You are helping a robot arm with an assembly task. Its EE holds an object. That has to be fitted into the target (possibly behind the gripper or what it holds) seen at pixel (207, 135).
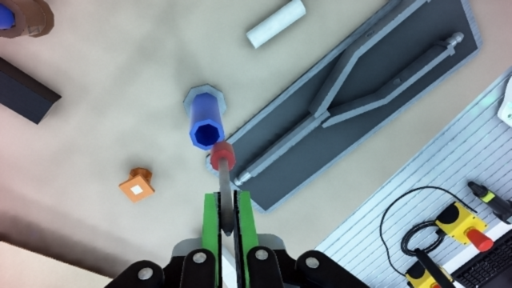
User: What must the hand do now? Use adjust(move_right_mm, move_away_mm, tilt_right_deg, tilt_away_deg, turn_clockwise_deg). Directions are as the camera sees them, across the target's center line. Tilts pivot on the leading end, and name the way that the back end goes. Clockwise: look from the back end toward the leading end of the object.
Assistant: adjust(-11.2, -0.7, 2, 8, 0)
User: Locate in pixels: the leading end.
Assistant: (222, 151)
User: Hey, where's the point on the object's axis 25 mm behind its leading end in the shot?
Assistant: (223, 163)
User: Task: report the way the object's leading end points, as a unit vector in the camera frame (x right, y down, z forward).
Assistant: [-0.13, -0.33, 0.93]
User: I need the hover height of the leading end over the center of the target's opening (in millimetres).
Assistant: 31.9
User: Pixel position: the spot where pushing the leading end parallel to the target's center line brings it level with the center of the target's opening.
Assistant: (219, 134)
